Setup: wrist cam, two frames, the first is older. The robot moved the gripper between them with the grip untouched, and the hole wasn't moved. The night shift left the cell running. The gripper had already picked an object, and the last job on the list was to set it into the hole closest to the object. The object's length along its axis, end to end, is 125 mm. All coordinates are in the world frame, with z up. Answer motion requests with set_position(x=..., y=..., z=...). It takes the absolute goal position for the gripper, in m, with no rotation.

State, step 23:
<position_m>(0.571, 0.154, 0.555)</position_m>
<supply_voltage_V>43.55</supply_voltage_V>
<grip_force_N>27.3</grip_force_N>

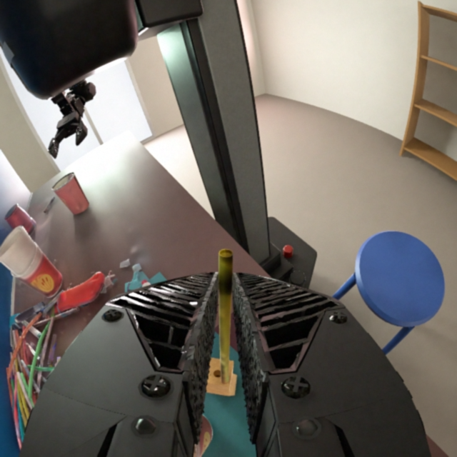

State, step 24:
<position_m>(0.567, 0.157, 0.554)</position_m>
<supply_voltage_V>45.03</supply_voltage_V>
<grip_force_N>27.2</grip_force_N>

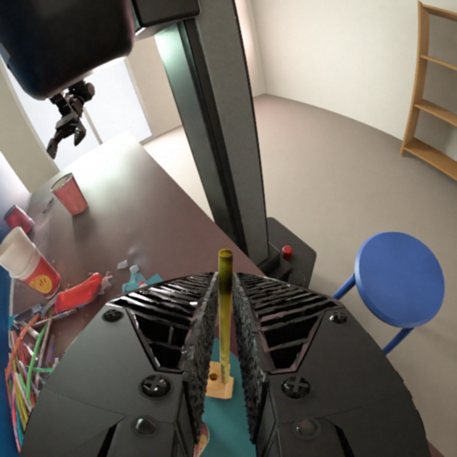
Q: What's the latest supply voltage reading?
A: 45.03 V
